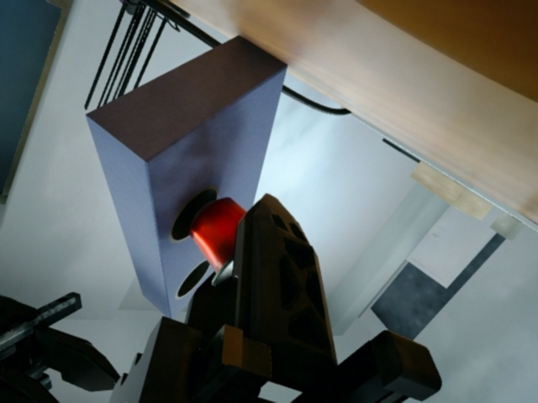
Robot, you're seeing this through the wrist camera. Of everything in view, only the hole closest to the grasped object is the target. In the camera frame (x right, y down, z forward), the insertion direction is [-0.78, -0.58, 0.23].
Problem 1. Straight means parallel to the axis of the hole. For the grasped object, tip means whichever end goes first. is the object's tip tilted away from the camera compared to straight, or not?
no
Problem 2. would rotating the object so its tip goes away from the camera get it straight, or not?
yes
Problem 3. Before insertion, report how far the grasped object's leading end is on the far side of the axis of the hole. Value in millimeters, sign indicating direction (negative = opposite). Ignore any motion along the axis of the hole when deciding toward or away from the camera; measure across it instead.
0.2
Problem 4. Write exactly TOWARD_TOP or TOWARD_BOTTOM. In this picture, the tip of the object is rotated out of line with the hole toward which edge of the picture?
TOWARD_TOP
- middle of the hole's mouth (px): (195, 214)
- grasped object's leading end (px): (204, 210)
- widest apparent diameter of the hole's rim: 64 px
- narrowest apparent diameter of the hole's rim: 24 px
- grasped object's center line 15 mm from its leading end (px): (227, 234)
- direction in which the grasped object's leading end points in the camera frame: [-0.69, -0.69, 0.20]
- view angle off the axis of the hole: 68°
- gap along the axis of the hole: 1.8 mm
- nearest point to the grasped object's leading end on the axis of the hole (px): (198, 217)
